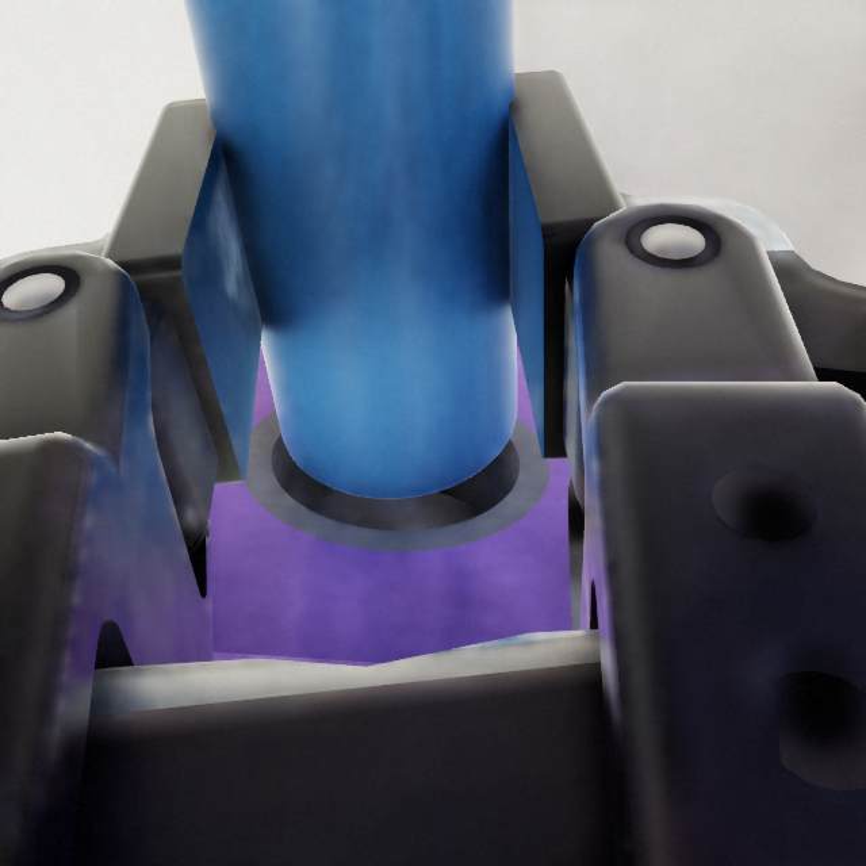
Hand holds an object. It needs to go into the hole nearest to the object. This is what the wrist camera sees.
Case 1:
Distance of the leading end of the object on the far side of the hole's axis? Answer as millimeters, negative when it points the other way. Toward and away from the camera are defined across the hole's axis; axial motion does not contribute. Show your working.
Leading end at [399, 416], hole at [396, 455]
Gap along the axis ≈ 5.9 mm
Pushed straight in, it lands at [397, 456]
Its miss has a component of 1.1 px nearer to the camera
Scale that way ≈ 4.27 px/mm
Offset = 1.1 / 4.27 = 0.3 mm
Final answer: -0.3

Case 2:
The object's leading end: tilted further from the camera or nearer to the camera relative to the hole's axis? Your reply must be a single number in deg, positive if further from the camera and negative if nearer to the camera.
12

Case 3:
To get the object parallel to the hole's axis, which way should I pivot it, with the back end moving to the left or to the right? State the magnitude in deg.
right, 7°
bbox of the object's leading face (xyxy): [282, 343, 516, 503]
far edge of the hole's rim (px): [398, 394]
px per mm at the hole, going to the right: 7.9
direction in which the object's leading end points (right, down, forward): [0.06, 0.73, 0.68]
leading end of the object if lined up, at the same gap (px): [397, 415]
